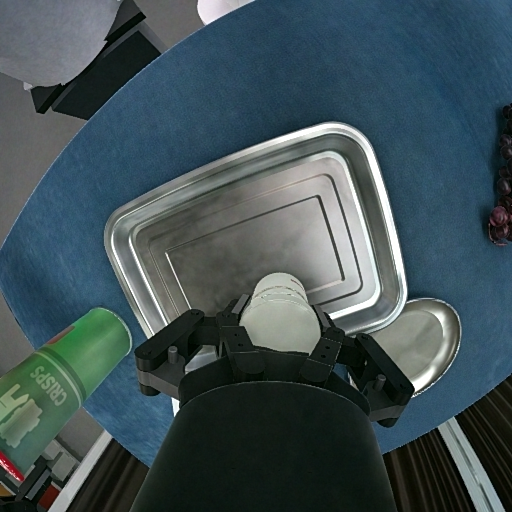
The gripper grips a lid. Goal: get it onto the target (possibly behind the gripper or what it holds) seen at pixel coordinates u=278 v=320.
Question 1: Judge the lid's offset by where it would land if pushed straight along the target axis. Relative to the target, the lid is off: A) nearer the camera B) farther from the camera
A
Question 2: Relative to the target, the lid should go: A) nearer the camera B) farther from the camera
B
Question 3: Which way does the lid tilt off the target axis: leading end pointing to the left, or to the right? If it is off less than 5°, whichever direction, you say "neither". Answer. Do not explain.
neither
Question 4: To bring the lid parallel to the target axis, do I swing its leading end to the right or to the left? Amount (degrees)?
0°
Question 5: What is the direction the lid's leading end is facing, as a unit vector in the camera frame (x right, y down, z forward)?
[0.10, -0.23, 0.97]
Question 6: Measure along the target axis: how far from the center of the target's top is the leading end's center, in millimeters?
17 mm
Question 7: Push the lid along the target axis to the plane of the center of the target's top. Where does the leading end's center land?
(279, 318)
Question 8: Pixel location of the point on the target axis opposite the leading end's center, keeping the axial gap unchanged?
(278, 332)
